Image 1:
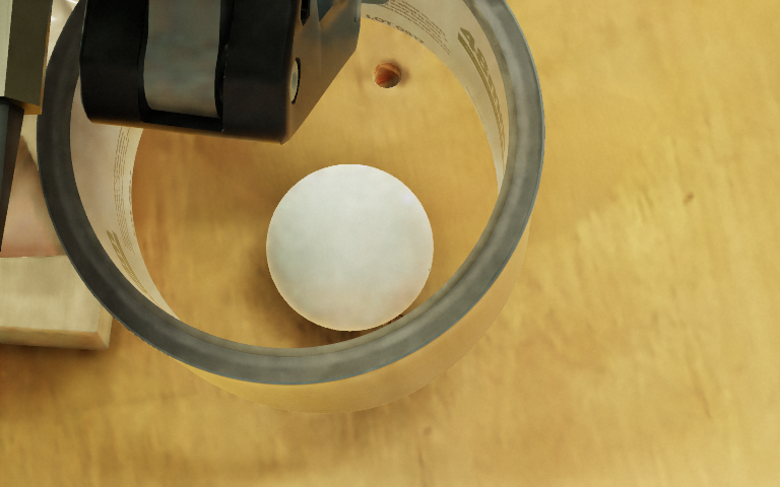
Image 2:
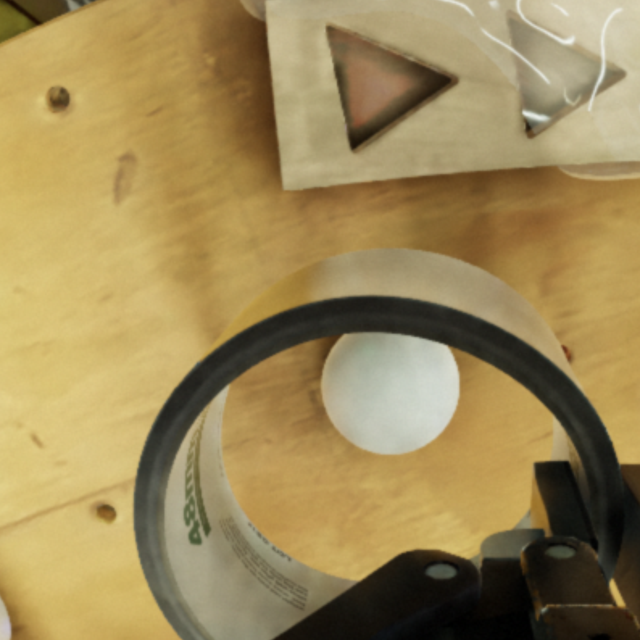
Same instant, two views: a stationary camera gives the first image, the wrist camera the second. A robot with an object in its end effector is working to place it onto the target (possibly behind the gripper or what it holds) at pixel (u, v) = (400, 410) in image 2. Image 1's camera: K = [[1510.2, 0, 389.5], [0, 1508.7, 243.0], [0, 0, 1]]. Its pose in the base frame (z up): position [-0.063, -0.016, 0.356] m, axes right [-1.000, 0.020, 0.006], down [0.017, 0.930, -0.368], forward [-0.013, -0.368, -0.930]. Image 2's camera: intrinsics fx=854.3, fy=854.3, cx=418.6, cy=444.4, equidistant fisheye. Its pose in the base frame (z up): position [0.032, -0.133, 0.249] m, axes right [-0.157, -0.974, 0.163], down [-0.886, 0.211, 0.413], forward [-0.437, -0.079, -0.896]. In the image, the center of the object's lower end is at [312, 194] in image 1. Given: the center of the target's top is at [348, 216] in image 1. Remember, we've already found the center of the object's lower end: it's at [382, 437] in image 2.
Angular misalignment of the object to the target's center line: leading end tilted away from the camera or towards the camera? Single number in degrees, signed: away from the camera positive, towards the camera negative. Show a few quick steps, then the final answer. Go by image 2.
Leading end at [382, 437]
30 mm back along its center line: [374, 493]
If it were straight, that would be at [401, 498]
The difference has a component of 11.9 px towards the camera
At about 4.36 px/mm, that's 11.9 / 4.36 = 2.7 mm
Its back end leans asin(2.7 / 30) = 5° that way, so its leading end points away from the camera
=> 5
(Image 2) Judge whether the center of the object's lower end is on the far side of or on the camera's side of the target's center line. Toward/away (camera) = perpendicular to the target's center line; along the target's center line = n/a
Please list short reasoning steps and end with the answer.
Image 2: leading end at [382, 437], target at [400, 410]
Image 1: leading end at [312, 194], target at [348, 216]
Let g be the gap along the axis, d the offset away from image 2's camera, and s the offset to the right in image 2
s ≈ -6.2 mm
In image 2 it looks 4.5 mm out along the axis: 0.4 g + 0.91 d + 0.03 s = 4.5
In image 1 it looks -7.3 mm across the axis (right is positive): 1.0 d - 0.09 s = -7.3
Solving: g = 29.6 mm, d = -7.9 mm
=> camera's side
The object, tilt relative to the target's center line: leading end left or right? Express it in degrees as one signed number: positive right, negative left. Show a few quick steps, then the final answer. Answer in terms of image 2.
Leading end at [382, 437]
30 mm back along its center line: [374, 493]
If it were straight, that would be at [401, 498]
The difference has a component of 23.9 px left
At about 4.98 px/mm, that's 23.9 / 4.98 = 4.8 mm
Its back end leans asin(4.8 / 30) = 9° that way, so its leading end points right
=> 9
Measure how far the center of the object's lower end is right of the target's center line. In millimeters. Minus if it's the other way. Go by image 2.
-6.2
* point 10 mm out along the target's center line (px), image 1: [347, 198]
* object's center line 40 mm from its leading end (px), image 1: [287, 142]
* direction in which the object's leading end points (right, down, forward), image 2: [0.02, -0.38, 0.92]
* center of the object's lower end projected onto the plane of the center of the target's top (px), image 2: [369, 392]
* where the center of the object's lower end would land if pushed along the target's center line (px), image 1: [317, 246]
